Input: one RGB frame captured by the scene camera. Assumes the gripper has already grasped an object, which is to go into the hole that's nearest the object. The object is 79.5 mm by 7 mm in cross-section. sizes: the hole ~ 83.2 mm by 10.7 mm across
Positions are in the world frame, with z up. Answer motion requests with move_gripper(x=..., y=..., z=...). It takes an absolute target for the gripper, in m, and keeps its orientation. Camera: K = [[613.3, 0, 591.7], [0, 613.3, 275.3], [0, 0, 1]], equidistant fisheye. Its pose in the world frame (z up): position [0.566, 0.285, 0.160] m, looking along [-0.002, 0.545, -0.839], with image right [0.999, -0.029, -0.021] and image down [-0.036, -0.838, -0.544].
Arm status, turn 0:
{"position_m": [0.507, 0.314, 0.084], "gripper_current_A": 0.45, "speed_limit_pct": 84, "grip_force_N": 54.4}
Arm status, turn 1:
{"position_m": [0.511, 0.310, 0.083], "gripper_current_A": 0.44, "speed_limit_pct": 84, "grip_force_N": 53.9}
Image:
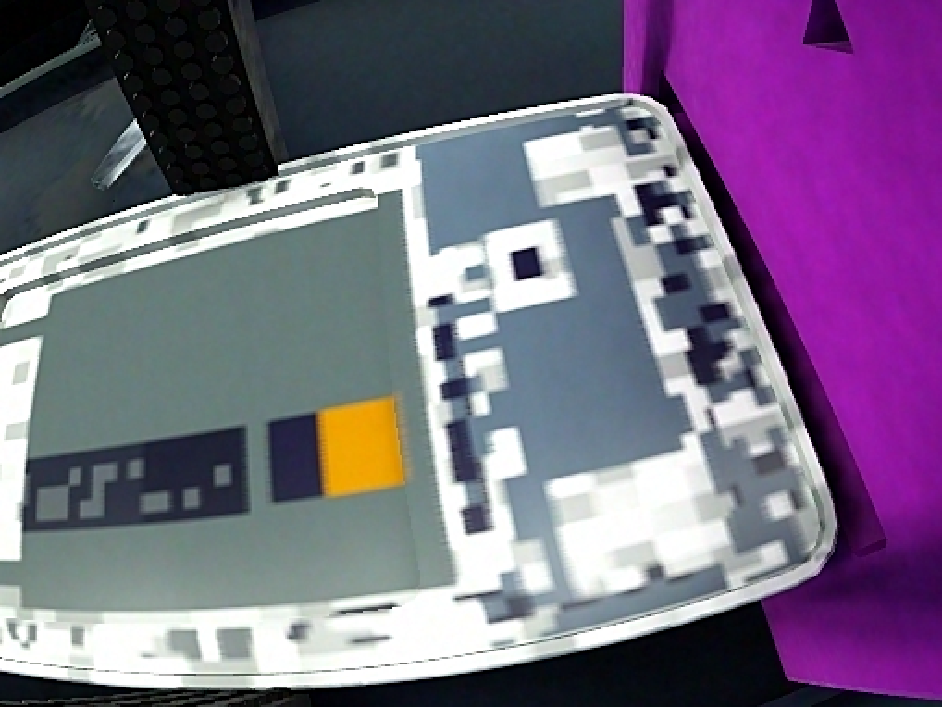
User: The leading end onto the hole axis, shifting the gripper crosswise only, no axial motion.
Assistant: move_gripper(x=0.511, y=0.312, z=0.083)
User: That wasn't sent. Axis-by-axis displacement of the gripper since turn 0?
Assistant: [0.004, -0.004, -0.001]
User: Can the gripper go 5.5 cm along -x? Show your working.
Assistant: Now at [0.511, 0.310, 0.083]
Move by [-0.055, 0.000, 0.000]
x: 0.511 - 0.055 = 0.456
y: 0.310 + 0.000 = 0.310
z: 0.083 + 0.000 = 0.083
So: move_gripper(x=0.456, y=0.310, z=0.083)
